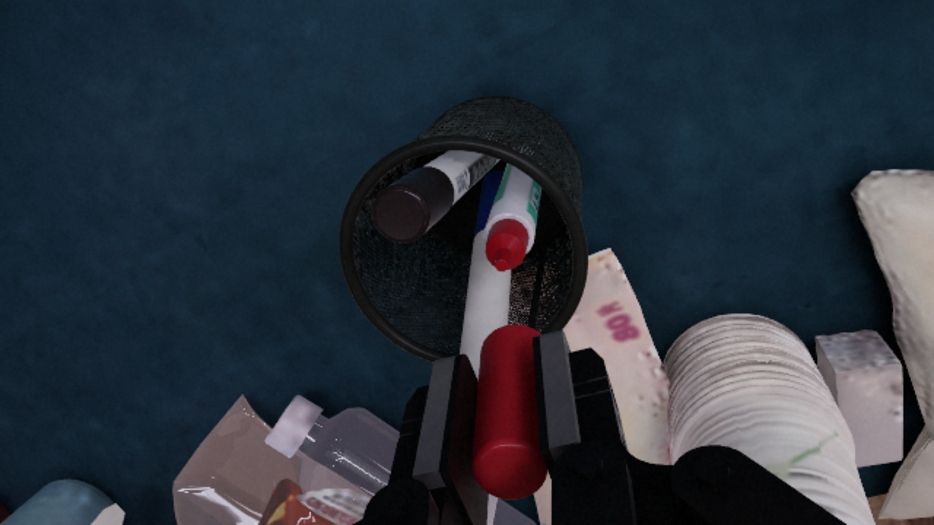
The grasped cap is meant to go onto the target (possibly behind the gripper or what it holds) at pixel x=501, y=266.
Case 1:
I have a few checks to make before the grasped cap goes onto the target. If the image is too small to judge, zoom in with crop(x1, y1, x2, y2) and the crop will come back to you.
crop(410, 210, 650, 450)
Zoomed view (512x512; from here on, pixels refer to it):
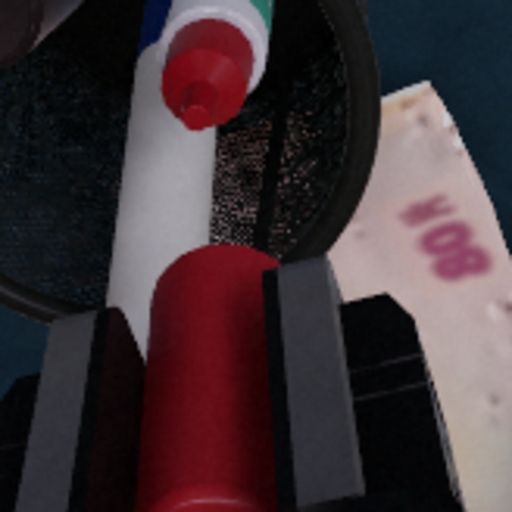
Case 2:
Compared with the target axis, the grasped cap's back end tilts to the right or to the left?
Right
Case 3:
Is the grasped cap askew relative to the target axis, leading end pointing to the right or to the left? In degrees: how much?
Left, 4°
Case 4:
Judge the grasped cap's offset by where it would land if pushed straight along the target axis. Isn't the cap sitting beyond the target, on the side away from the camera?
Yes
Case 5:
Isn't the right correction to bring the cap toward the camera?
Yes
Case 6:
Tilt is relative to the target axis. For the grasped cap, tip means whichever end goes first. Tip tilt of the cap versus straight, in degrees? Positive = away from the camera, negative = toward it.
+2°
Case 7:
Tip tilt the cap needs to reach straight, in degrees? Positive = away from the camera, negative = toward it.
-2°
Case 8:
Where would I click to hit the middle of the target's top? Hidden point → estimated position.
(195, 119)
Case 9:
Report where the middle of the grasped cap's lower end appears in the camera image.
(226, 309)
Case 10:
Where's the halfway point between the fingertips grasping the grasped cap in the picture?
(215, 397)
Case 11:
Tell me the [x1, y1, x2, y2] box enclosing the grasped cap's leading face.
[151, 242, 302, 373]
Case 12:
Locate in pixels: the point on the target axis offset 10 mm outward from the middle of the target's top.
(185, 150)
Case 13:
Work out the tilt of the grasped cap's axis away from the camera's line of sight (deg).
31°
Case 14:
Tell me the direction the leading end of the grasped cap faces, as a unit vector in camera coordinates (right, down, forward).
[0.09, -0.39, 0.92]
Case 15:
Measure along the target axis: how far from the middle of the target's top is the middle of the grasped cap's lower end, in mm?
34.6 mm
